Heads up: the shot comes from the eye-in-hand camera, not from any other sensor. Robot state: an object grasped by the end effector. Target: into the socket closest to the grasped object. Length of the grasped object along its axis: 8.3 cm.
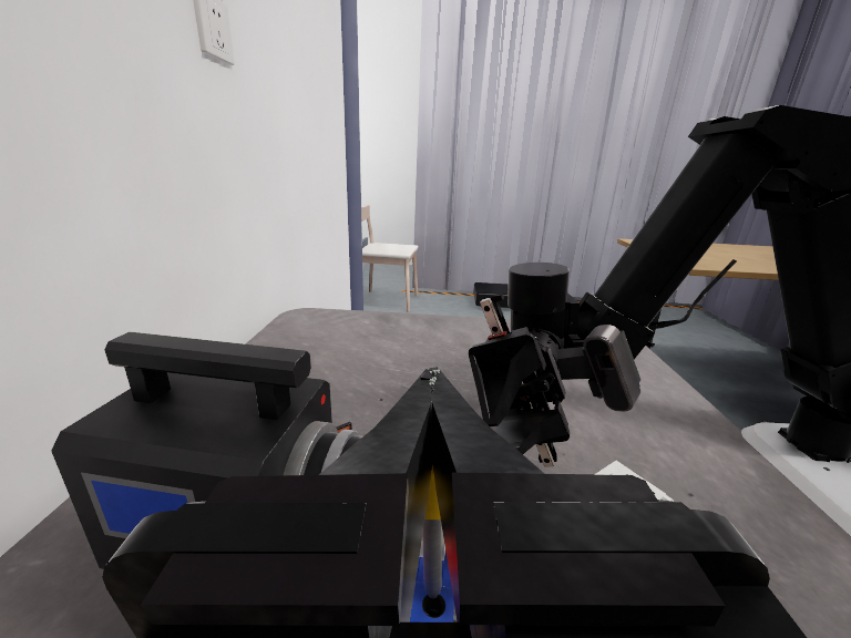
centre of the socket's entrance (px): [433, 605]
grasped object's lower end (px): [432, 593]
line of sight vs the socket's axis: 31 deg
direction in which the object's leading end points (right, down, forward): [0.02, 0.91, 0.41]
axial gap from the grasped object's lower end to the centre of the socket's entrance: 1.2 mm
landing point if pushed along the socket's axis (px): [432, 595]
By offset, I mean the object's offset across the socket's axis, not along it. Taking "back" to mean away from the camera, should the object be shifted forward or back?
forward
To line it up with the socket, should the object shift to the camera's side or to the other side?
the camera's side
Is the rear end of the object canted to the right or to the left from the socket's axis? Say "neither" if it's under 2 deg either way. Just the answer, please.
left
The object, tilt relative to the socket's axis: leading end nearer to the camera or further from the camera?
further
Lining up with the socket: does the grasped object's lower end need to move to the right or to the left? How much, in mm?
right, 0.7 mm
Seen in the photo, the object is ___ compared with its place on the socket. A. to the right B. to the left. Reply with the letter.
B
